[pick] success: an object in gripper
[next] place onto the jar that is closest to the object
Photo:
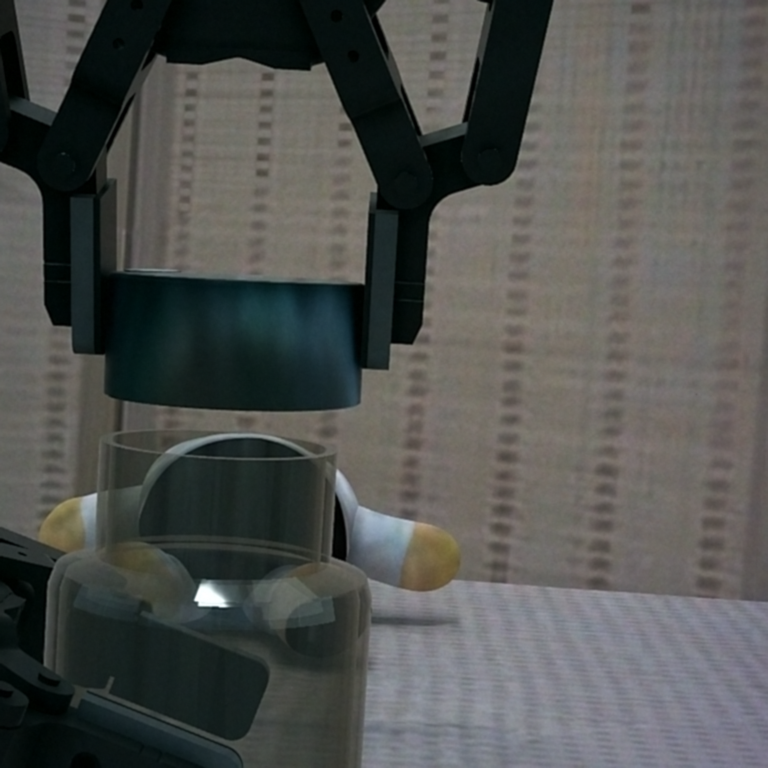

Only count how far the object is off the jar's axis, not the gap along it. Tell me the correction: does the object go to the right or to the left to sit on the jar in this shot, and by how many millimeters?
To the left, 2.4 millimeters
